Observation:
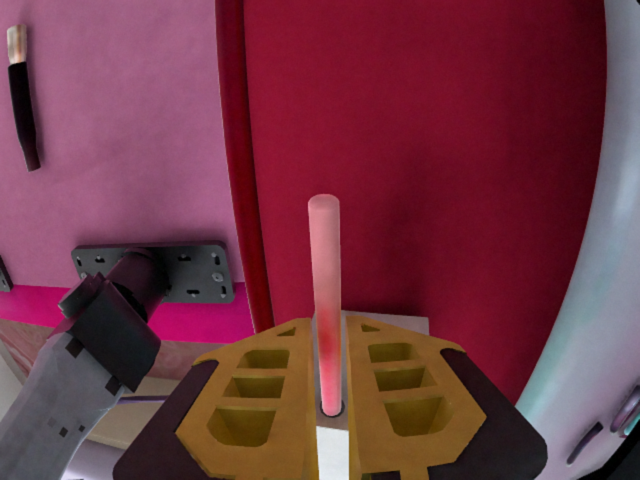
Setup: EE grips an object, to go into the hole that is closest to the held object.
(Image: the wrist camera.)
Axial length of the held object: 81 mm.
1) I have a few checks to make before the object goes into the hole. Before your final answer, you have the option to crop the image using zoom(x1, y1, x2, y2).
zoom(280, 350, 380, 450)
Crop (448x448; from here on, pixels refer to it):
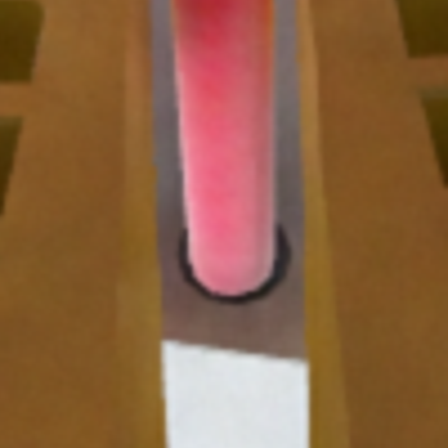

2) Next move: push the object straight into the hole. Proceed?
Not yet. Move the object 2.4 mm farther from the camera. Then slide it straight in.
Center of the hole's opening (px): (234, 253)
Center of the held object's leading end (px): (232, 261)
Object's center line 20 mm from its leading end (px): (227, 118)
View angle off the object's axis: 32°
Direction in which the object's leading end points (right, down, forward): [0.05, 0.88, 0.47]
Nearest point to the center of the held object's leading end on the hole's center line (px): (233, 238)
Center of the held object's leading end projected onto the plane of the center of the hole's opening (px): (232, 276)
